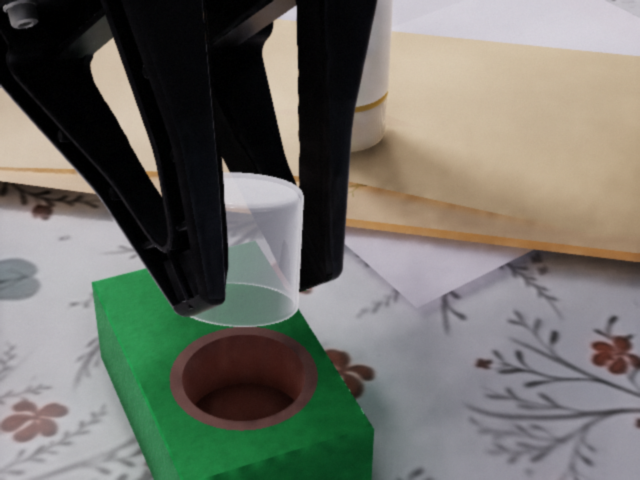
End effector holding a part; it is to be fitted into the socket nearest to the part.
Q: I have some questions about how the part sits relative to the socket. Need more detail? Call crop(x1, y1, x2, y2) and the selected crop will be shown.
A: crop(70, 130, 400, 460)
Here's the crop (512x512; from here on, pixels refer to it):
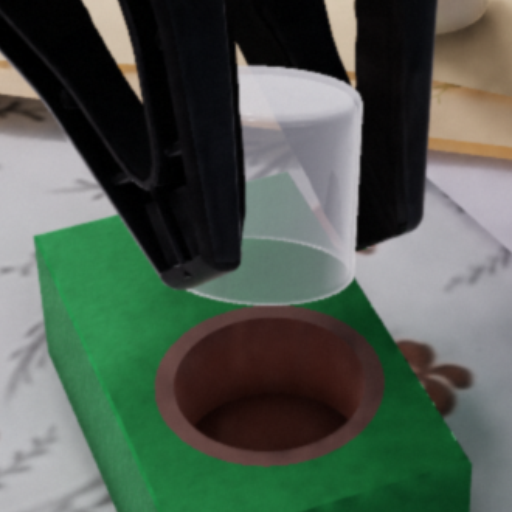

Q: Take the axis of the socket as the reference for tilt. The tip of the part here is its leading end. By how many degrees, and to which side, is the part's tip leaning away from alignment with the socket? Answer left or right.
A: 5 degrees, left

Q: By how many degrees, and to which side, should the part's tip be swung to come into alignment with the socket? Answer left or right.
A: 5 degrees, right

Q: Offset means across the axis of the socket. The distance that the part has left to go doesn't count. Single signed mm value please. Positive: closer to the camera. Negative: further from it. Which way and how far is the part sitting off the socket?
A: -2.0

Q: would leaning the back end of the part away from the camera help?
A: no

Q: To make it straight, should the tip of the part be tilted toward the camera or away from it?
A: The tip should be tilted 20° away from the camera.

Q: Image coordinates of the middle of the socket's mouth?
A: (269, 382)

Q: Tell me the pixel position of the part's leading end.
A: (258, 269)

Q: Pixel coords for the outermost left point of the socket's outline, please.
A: (173, 386)

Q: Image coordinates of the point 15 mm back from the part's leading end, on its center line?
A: (263, 164)

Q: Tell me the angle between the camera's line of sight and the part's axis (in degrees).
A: 69

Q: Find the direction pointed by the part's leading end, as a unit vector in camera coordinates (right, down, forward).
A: [-0.07, 0.95, 0.31]

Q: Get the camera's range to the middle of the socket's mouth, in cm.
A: 28.5 cm

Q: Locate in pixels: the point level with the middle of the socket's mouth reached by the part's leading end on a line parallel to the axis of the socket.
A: (262, 372)
